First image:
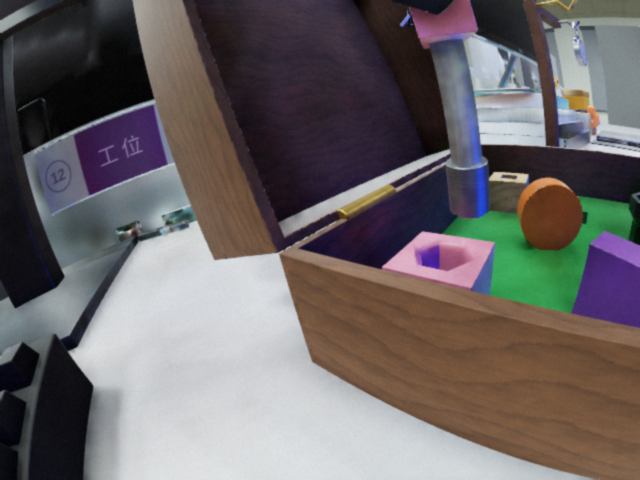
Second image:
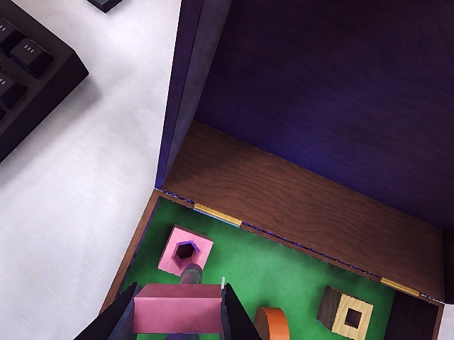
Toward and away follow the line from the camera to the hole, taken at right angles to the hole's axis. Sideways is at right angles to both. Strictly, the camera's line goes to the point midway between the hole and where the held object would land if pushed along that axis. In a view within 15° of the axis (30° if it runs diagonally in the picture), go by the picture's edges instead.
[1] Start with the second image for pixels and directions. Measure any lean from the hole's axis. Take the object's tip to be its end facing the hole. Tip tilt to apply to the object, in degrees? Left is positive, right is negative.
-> +9°
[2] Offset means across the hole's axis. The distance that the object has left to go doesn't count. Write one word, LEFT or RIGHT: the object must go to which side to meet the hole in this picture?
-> LEFT
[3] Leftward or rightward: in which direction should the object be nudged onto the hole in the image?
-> Leftward
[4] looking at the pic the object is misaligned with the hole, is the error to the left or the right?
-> to the right
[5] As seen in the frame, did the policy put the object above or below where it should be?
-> Below
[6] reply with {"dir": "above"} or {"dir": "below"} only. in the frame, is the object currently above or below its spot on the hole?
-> {"dir": "below"}
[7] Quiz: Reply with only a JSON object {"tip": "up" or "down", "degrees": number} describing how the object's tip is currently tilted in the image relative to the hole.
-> {"tip": "down", "degrees": 2}
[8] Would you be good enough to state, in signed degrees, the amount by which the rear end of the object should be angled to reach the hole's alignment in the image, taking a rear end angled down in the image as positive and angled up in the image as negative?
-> +2°
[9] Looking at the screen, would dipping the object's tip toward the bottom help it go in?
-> No
